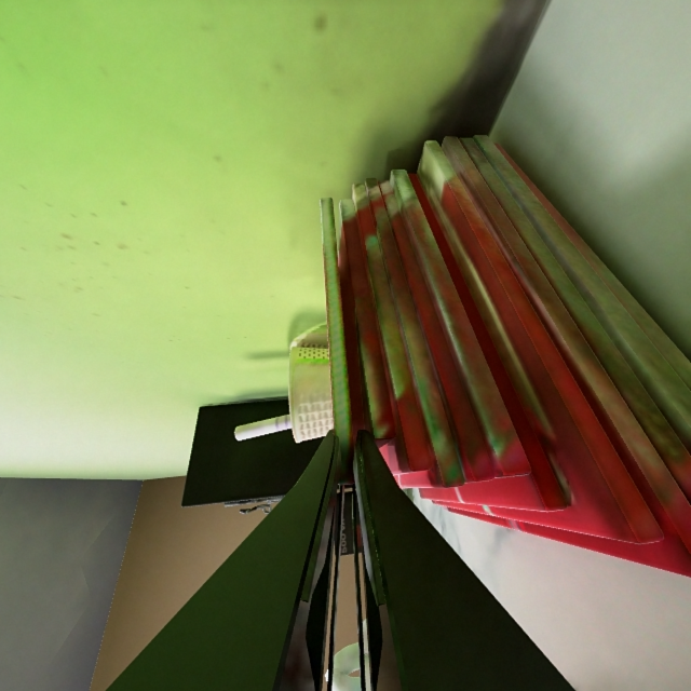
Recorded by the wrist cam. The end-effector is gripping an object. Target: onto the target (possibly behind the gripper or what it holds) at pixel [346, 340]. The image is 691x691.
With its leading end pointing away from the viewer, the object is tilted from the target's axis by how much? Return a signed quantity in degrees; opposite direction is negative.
-1
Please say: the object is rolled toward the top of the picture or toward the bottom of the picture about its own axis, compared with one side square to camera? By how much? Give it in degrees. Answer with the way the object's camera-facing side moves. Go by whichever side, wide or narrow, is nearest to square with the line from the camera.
21° up
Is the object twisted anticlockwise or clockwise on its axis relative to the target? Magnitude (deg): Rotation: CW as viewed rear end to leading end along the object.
6° clockwise
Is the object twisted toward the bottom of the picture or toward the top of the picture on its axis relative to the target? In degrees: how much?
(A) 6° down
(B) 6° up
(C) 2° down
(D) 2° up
A
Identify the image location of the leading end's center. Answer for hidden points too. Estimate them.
(340, 349)
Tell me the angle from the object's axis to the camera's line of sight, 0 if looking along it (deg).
88
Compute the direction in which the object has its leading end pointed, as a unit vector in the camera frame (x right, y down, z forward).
[1.00, -0.06, 0.06]
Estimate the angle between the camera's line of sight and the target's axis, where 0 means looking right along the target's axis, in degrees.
85
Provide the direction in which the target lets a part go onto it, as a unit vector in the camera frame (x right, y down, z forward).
[0.99, -0.07, 0.08]
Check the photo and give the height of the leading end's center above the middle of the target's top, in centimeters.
0.52
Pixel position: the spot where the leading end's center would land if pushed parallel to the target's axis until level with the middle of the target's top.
(349, 348)
